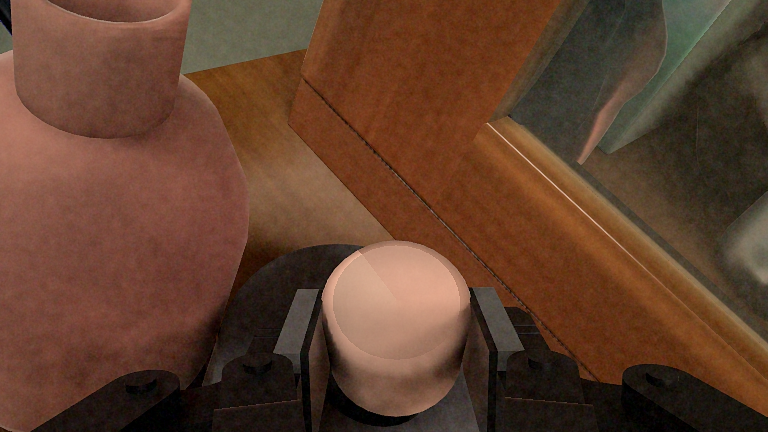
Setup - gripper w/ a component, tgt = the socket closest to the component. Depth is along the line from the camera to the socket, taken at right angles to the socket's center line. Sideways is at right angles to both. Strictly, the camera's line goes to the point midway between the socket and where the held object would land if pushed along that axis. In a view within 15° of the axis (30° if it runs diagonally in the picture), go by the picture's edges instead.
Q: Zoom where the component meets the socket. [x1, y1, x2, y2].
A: [200, 142, 490, 432]
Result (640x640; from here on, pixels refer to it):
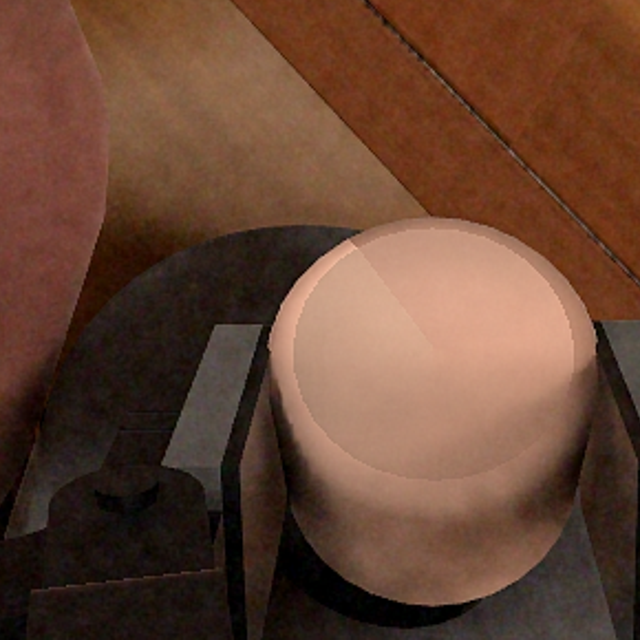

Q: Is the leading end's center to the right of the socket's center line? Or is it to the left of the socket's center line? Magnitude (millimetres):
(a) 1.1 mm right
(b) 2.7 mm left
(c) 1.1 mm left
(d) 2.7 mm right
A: d

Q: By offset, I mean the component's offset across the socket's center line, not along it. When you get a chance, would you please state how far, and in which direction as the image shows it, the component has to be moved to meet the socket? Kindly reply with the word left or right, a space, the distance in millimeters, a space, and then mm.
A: left 2.7 mm

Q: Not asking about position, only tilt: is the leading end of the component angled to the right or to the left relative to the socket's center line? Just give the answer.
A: right

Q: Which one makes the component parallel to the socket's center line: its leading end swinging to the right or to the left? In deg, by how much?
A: 13° left

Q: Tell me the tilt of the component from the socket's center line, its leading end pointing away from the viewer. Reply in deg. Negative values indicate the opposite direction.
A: 18

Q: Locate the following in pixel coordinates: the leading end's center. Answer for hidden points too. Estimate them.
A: (431, 459)

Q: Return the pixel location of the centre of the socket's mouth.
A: (382, 488)

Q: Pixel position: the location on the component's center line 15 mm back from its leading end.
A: (432, 402)

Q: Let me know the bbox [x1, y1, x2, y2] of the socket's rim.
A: [241, 365, 516, 627]

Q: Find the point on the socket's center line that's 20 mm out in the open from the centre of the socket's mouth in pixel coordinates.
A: (443, 397)

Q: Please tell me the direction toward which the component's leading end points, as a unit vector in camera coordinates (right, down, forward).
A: [0.01, 0.57, 0.82]

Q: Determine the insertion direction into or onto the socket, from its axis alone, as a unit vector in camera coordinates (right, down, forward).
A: [-0.34, 0.65, 0.68]

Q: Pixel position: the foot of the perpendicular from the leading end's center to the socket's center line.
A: (406, 452)

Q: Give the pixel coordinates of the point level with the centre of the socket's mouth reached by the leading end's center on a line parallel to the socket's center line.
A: (406, 494)

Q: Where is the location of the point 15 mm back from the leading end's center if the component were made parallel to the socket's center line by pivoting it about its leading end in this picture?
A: (480, 387)
